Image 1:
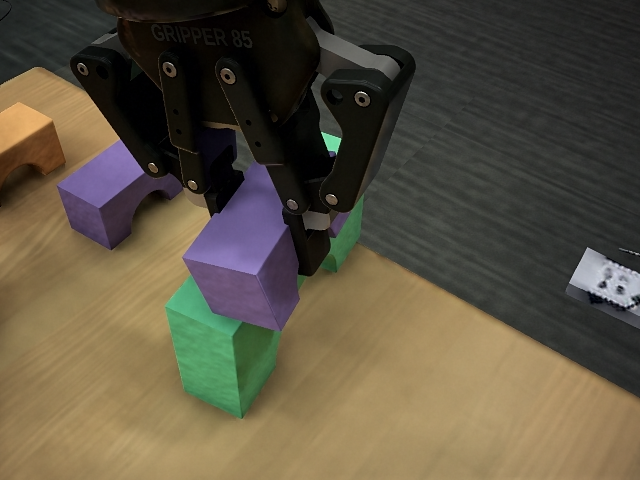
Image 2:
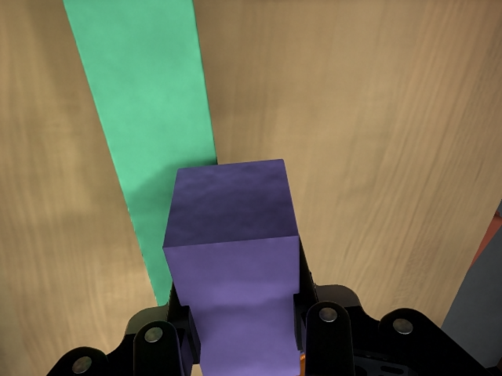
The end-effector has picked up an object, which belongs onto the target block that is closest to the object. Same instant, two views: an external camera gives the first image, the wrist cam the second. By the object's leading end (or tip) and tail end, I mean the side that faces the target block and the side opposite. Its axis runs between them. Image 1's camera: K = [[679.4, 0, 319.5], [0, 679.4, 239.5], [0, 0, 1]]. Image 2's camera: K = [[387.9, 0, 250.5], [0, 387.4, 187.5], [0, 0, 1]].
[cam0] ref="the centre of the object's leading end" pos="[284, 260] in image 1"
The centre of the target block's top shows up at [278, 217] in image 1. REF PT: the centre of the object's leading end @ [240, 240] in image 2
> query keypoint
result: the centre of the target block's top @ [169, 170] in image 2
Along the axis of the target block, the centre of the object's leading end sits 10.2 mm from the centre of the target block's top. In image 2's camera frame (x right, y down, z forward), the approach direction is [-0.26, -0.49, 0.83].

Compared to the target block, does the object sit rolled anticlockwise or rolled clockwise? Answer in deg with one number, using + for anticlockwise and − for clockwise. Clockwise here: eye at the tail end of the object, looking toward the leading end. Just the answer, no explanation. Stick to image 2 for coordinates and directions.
1
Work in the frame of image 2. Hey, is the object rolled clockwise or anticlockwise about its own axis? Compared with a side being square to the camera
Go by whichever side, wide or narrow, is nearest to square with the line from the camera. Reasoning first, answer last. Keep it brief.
Across its leading end, its midline runs from [195, 244] to [286, 236]
Square to the camera, that would run from [194, 242] to [286, 238]
So it's rolled about 4° anticlockwise
Final answer: Anticlockwise
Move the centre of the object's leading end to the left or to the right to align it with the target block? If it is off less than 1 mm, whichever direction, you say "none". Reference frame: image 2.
Left
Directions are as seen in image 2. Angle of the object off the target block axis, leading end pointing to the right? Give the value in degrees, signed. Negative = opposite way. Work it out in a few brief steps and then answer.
Leading end at [240, 240]
30 mm back along its center line: [242, 303]
If it were straight, that would be at [262, 294]
The difference has a component of 21.0 px to the left
At about 2.97 px/mm, that's 21.0 / 2.97 = 7.1 mm
Its tail end leans asin(7.1 / 30) = 14° that way, so its leading end points to the right
Final answer: 14
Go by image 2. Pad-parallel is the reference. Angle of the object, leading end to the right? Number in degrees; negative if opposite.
2
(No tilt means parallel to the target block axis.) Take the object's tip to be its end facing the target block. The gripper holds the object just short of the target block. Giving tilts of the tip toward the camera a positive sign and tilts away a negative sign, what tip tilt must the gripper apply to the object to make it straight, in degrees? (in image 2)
-4°
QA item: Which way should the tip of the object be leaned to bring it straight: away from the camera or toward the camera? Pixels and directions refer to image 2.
The tip should be leaned 4° away from the camera.
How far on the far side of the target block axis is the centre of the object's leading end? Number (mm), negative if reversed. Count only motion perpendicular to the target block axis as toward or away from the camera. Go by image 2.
34.1
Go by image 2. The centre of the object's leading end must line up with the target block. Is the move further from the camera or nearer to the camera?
Nearer
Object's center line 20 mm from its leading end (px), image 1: [272, 230]
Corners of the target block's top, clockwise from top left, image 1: [311, 128], [369, 147], [232, 337], [162, 305]
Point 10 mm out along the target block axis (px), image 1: [277, 203]
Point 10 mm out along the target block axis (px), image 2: [171, 183]
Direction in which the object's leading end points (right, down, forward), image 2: [-0.04, -0.61, 0.80]
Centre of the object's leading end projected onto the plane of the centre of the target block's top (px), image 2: [235, 225]
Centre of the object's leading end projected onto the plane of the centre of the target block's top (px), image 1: [284, 274]
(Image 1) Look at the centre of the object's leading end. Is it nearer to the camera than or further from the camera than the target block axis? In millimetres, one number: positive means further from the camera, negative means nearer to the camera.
-38.6
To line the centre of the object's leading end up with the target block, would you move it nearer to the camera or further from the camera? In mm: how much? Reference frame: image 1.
Further, 38.6 mm
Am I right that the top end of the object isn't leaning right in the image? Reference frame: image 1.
Yes
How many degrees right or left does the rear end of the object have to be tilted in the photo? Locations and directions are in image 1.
14° right.
